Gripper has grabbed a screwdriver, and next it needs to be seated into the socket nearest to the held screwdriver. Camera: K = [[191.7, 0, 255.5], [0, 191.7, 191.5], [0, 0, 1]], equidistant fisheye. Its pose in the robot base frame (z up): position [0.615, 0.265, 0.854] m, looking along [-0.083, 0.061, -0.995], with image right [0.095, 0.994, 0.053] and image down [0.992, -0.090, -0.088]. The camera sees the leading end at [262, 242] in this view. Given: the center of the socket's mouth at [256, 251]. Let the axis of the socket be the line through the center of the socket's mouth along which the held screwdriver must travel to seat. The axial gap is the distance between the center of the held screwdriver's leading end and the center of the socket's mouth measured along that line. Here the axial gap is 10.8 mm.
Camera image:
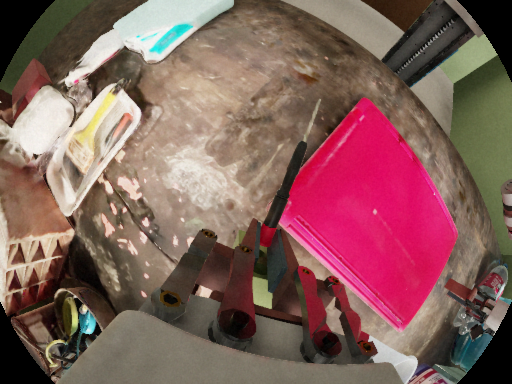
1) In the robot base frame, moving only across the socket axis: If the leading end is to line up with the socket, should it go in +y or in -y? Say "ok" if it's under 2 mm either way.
ok
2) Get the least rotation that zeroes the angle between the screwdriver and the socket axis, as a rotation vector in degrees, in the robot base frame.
[0, 0, 1]
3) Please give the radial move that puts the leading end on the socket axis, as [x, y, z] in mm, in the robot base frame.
[-1.2, -0.7, -3.2]
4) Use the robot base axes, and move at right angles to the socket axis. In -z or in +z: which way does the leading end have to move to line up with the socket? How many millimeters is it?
-z, 3 mm
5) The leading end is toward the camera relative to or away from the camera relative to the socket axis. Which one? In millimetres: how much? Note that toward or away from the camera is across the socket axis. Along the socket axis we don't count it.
Toward, 3 mm
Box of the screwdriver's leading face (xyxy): [253, 238, 270, 247]
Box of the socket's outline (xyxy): [247, 247, 265, 257]
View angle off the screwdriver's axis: 70°
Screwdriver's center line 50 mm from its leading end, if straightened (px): [285, 183]
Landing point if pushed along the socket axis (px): [257, 254]
